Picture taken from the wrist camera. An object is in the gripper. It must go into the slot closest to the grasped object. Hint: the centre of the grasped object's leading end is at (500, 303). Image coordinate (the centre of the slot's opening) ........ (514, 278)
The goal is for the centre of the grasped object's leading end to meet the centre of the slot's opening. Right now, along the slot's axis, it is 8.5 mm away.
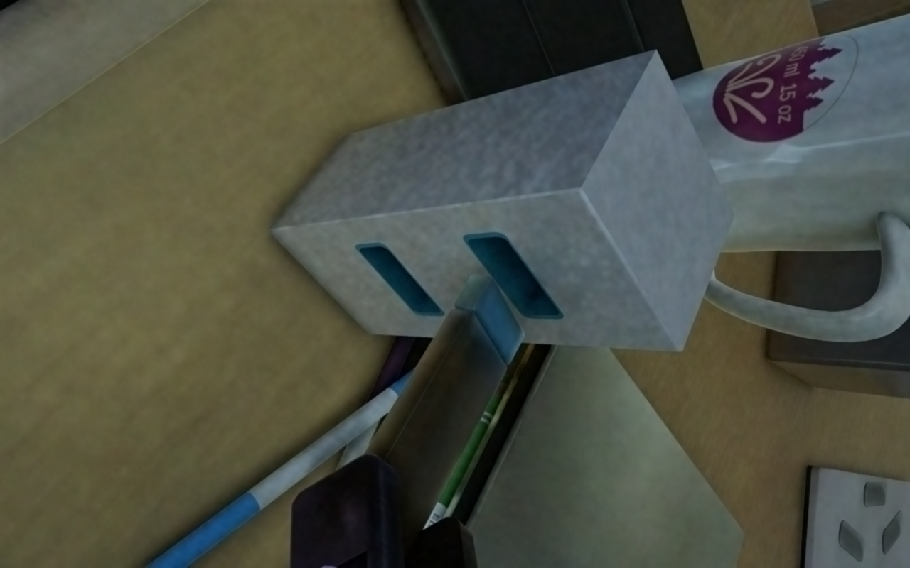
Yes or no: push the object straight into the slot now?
No. Turn the object 11° counterclockwise, as seen from its tail end. Then slide it straight in.
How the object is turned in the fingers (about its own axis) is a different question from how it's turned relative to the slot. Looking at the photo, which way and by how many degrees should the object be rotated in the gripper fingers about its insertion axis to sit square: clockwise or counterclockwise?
counterclockwise, 11°
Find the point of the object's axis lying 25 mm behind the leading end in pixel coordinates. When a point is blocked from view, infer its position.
(453, 387)
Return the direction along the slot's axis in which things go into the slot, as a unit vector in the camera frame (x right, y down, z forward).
[0.46, -0.75, 0.47]
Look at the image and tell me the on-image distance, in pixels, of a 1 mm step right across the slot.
4.0
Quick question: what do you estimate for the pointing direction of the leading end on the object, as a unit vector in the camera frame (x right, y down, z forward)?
[0.46, -0.76, 0.47]
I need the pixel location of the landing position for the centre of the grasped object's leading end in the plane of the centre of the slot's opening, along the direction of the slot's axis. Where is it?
(514, 278)
